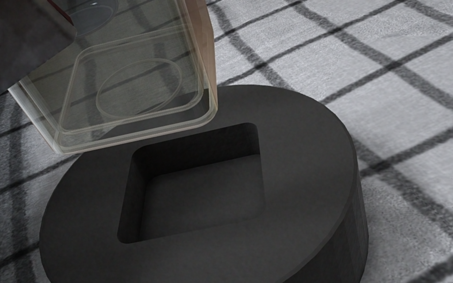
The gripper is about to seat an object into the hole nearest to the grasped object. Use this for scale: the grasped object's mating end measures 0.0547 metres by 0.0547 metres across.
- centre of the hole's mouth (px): (191, 177)
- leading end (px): (140, 88)
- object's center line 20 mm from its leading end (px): (117, 40)
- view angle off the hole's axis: 51°
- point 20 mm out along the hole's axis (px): (175, 139)
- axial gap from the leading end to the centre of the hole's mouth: 44.7 mm
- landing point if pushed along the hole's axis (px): (181, 182)
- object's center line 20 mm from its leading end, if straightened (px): (117, 37)
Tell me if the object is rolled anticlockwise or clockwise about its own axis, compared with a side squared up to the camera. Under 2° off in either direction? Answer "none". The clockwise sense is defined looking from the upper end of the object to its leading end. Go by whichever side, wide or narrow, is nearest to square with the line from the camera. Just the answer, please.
clockwise
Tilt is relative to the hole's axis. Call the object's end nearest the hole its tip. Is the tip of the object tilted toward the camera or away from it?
away
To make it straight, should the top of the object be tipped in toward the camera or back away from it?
It should be tipped 6 degrees back away from the camera.
